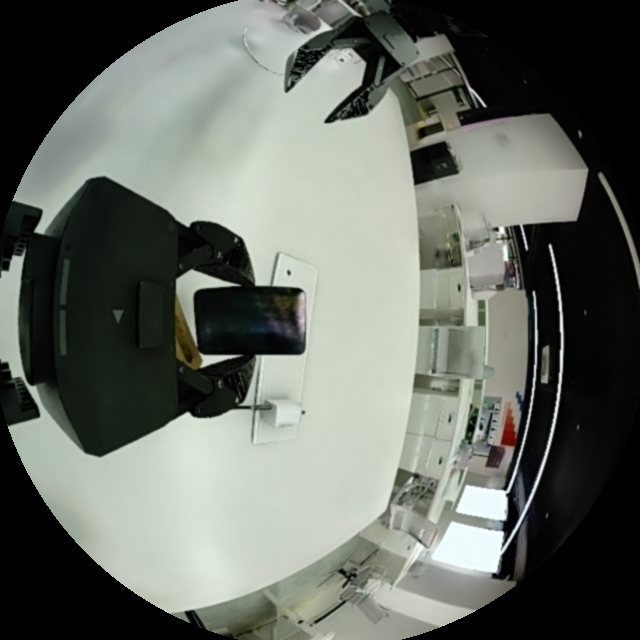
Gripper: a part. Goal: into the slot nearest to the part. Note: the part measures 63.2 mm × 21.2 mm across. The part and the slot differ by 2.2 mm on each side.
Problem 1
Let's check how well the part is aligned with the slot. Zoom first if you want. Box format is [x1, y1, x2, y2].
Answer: [120, 210, 320, 410]
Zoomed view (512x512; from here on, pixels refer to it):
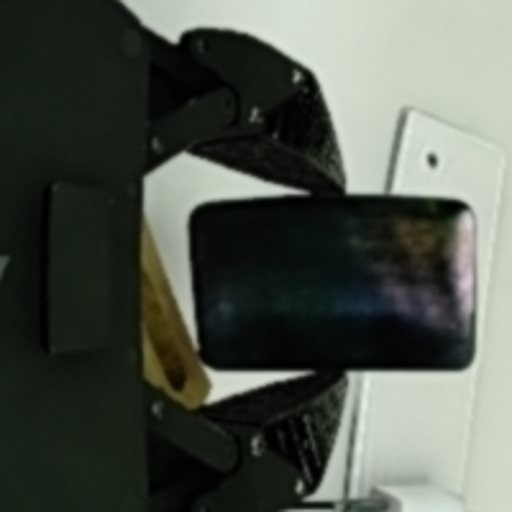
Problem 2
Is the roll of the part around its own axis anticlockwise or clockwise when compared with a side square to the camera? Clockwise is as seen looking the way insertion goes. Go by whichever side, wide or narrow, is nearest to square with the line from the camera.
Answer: Anticlockwise
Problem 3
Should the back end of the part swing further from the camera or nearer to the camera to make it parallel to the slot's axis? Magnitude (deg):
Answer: 12° further
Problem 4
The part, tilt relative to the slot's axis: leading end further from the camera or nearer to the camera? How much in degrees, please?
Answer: 12° further
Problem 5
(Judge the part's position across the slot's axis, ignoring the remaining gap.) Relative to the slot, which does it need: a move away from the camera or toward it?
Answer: toward
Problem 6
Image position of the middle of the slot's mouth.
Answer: (146, 300)
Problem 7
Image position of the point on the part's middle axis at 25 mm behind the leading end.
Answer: (256, 284)
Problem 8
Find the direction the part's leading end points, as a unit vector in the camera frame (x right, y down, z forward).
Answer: [-0.99, 0.00, -0.13]
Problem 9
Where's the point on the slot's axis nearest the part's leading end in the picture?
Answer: (184, 284)
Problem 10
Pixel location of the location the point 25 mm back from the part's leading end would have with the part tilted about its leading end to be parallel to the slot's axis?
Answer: (255, 260)
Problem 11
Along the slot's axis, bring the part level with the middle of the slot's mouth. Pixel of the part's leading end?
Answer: (159, 298)
